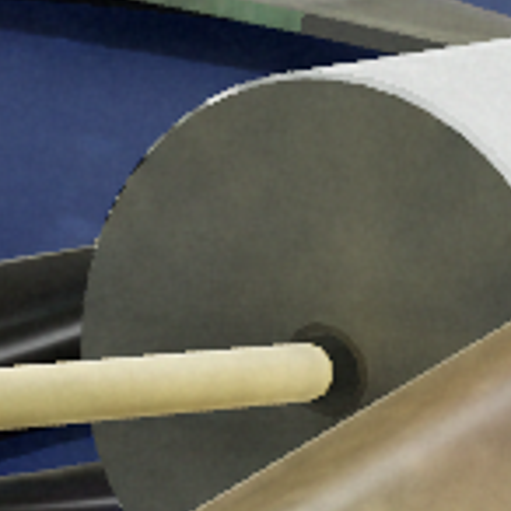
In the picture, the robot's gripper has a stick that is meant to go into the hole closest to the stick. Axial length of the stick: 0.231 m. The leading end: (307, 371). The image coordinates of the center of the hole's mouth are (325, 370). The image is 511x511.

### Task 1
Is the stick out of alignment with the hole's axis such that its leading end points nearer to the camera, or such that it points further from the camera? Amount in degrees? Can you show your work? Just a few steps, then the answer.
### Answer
Leading end at (307, 371)
20 mm back along its center line: (152, 388)
If it were straight, that would be at (145, 409)
The difference has a component of 11.4 px nearer to the camera
At about 12.89 px/mm, that's 11.4 / 12.89 = 0.9 mm
Its tail end leans asin(0.9 / 20) = 3° that way, so its leading end points further from the camera
=> Further, 3°
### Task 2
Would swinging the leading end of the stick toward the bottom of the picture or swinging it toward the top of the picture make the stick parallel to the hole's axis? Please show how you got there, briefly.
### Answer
Leading end at (307, 371)
20 mm back along its center line: (152, 388)
If it were straight, that would be at (145, 409)
The difference has a component of 18.4 px toward the top of the picture
At about 15.54 px/mm, that's 18.4 / 15.54 = 1.2 mm
Its tail end leans asin(1.2 / 20) = 3° that way, so its leading end points toward the bottom of the picture
=> Up
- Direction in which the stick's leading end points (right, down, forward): [0.46, -0.11, 0.88]
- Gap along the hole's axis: 2.6 mm
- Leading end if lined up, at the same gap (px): (304, 375)
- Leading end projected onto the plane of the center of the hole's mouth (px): (328, 367)
